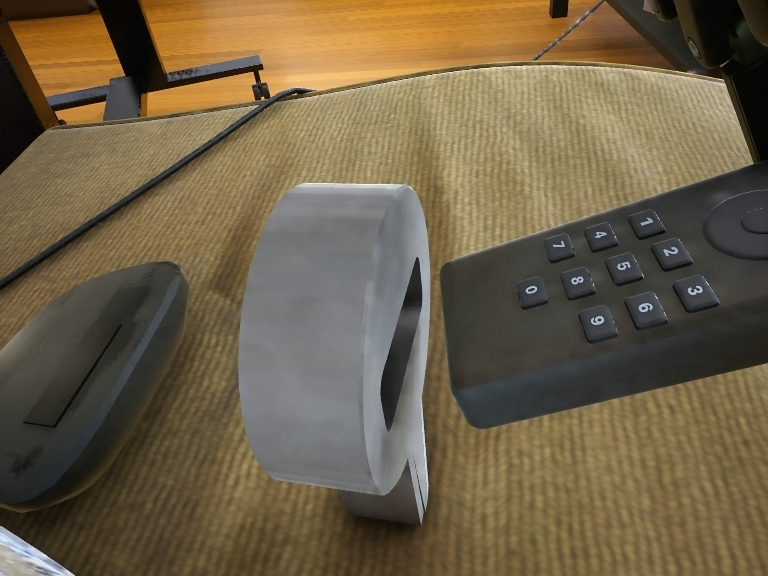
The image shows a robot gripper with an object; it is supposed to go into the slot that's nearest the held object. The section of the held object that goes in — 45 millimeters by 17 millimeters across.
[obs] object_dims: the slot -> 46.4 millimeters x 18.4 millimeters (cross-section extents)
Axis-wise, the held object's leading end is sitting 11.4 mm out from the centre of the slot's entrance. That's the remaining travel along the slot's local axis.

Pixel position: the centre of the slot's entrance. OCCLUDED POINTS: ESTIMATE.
(404, 337)

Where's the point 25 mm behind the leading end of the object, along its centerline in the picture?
(555, 312)

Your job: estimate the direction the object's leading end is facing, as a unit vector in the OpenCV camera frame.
[-0.92, 0.29, 0.26]

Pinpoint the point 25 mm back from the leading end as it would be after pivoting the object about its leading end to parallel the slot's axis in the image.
(559, 350)

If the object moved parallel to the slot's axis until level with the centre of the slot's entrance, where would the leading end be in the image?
(404, 338)

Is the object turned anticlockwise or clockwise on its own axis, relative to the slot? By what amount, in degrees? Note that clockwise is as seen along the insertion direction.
Anticlockwise, 2 degrees

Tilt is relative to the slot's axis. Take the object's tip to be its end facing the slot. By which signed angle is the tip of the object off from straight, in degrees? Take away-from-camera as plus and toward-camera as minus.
+4°

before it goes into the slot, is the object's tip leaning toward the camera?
no

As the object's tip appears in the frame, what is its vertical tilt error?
Tip tilted down

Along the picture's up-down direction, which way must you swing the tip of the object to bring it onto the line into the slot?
Upward

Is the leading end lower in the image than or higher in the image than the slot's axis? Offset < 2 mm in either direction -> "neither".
neither

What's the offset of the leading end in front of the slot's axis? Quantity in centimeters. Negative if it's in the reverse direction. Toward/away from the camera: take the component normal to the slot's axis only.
-0.02
